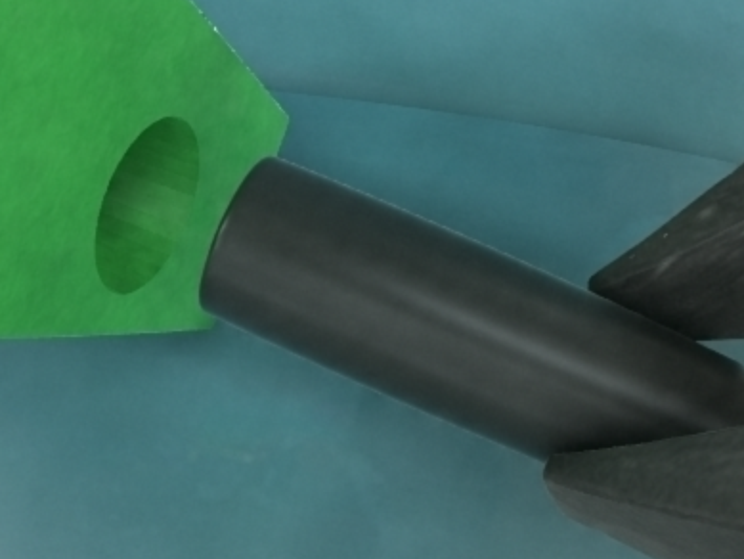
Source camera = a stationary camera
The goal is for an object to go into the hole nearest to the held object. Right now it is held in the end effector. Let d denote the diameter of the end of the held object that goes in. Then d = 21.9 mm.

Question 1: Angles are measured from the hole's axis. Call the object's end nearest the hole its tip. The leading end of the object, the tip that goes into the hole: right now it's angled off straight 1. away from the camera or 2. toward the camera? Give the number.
2

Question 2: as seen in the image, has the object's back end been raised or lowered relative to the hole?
it's been lowered.

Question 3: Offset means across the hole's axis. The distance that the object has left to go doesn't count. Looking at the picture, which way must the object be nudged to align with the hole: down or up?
Down

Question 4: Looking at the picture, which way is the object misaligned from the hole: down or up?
Up

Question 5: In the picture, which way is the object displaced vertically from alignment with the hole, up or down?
Up

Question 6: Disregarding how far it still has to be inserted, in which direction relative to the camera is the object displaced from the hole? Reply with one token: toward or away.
toward

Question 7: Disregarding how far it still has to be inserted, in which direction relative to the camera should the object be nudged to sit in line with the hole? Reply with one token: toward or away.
away

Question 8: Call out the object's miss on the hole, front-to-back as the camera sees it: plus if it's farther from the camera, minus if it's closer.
-7 mm
